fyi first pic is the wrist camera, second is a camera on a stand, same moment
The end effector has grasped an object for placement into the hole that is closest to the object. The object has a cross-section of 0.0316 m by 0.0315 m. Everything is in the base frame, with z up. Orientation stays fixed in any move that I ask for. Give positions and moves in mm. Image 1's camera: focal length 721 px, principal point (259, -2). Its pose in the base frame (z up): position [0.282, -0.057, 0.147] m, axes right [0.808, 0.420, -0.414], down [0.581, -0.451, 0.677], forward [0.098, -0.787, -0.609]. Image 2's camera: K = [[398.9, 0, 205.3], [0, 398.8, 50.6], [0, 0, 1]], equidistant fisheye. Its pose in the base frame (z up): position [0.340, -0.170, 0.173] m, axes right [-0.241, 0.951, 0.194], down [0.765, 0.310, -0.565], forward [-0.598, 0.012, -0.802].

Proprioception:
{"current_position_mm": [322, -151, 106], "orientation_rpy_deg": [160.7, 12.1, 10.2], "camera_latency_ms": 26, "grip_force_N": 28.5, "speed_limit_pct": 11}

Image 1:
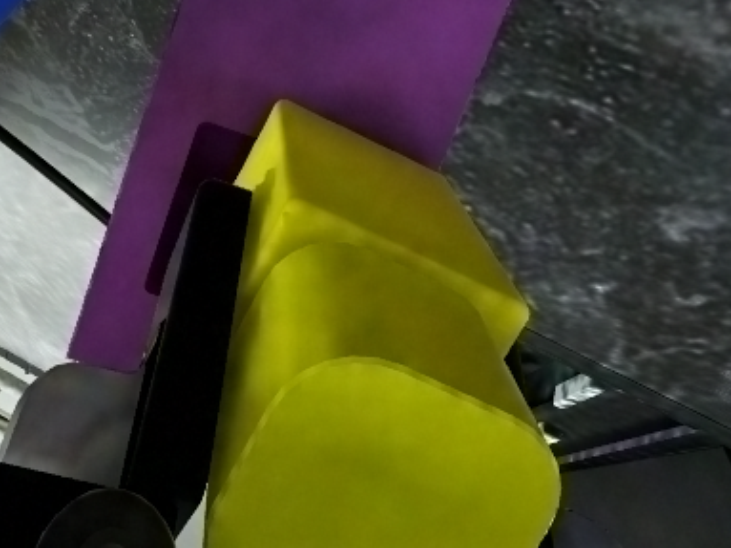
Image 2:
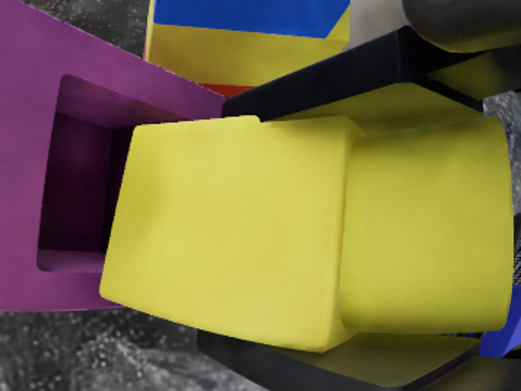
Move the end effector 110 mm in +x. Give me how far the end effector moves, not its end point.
[110, 0, 0]
